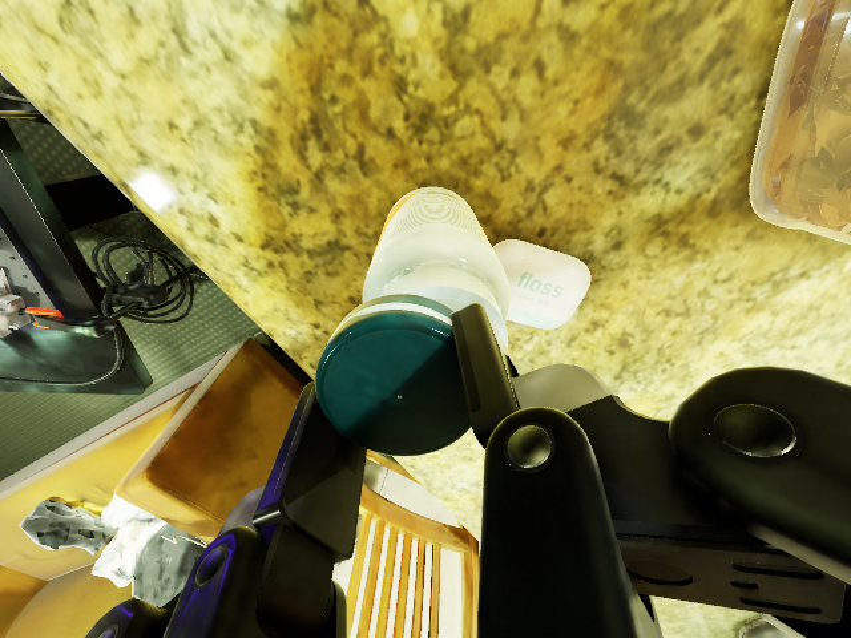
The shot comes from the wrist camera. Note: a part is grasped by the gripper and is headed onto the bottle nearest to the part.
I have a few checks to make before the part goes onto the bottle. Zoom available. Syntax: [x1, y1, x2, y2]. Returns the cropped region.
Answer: [210, 170, 530, 490]
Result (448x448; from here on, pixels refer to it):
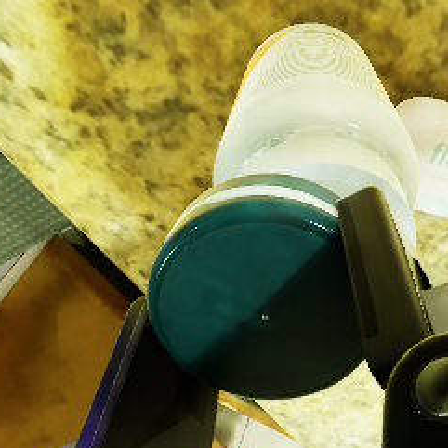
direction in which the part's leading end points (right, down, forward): [0.03, -0.42, 0.91]
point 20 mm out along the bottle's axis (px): (324, 324)
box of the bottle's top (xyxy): [225, 163, 417, 317]
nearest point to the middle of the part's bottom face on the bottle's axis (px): (321, 261)
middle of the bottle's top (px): (320, 249)
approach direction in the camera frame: [0.00, -0.53, 0.85]
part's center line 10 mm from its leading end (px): (267, 300)

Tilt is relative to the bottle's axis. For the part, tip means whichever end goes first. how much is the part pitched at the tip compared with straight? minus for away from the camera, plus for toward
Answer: -7°
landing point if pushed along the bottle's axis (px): (273, 257)

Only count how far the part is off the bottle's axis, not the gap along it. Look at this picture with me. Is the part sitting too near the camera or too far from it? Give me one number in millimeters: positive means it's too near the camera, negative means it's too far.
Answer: -2 mm

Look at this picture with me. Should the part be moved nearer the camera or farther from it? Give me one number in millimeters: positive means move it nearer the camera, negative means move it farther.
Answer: +2 mm
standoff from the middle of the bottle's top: 4 mm

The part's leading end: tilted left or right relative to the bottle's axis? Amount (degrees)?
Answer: right, 2°
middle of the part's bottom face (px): (272, 269)
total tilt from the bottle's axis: 8°
